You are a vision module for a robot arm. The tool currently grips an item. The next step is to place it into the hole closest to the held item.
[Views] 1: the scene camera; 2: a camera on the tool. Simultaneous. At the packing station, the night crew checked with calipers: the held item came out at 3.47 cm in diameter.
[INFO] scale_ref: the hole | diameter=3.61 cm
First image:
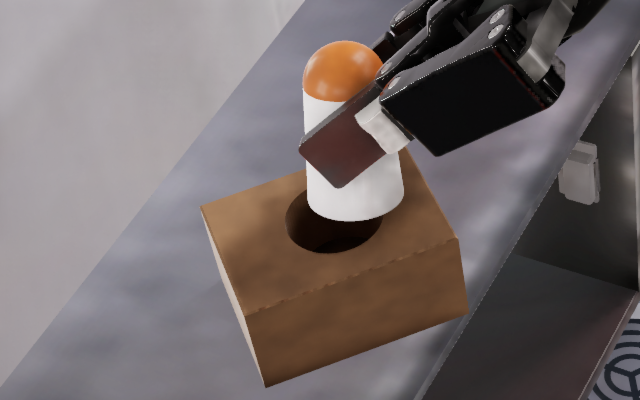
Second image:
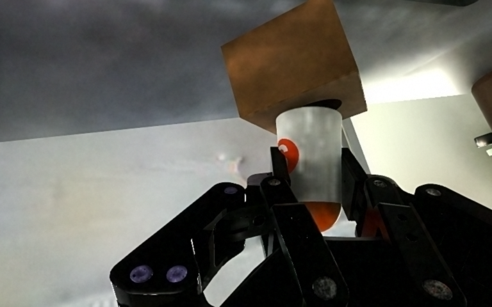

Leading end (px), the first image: [355, 196]
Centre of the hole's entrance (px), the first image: [334, 215]
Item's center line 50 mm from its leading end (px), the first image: [343, 71]
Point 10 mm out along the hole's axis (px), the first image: [329, 196]
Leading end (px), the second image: [308, 118]
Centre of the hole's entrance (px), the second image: [310, 113]
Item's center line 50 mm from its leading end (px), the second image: [311, 212]
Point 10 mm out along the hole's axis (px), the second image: [315, 129]
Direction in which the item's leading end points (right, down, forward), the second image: [0.01, -0.97, 0.25]
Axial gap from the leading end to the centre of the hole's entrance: 4.9 mm
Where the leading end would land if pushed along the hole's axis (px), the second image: [305, 110]
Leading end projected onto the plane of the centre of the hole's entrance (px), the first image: [357, 206]

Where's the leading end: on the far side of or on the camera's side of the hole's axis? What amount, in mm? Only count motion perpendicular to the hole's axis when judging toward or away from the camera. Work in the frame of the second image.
Camera's side, 9.2 mm

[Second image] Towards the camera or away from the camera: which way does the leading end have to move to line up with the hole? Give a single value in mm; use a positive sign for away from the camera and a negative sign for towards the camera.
9.2

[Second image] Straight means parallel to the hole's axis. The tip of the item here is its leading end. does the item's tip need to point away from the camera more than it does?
no

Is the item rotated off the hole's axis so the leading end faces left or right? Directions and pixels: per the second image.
Right

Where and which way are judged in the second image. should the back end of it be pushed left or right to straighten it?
right

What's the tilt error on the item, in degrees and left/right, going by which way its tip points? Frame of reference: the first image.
5.5° left
